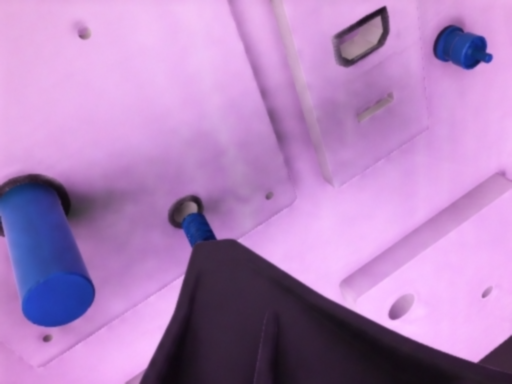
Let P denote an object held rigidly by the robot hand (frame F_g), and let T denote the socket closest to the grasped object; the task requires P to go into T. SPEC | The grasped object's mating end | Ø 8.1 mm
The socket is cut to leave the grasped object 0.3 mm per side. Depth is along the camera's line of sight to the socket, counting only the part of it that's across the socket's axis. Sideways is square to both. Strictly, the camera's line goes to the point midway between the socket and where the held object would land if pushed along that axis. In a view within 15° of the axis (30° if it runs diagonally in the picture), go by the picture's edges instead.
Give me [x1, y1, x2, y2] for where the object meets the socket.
[140, 160, 240, 260]
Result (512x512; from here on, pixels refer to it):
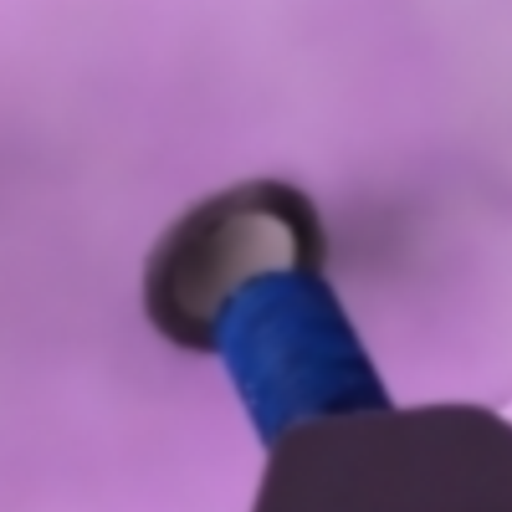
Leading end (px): (274, 316)
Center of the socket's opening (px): (236, 270)
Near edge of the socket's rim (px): (205, 228)
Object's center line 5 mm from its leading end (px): (297, 363)
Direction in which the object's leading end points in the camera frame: [-0.38, -0.53, 0.75]
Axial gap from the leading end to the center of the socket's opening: 8.5 mm
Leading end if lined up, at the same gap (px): (287, 339)
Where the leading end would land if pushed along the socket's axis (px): (223, 248)
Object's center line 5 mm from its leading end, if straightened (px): (305, 359)

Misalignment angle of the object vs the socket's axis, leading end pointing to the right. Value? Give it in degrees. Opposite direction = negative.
6

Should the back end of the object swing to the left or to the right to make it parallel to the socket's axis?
Right

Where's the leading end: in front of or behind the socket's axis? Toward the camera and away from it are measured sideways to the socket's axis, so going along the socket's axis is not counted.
In front
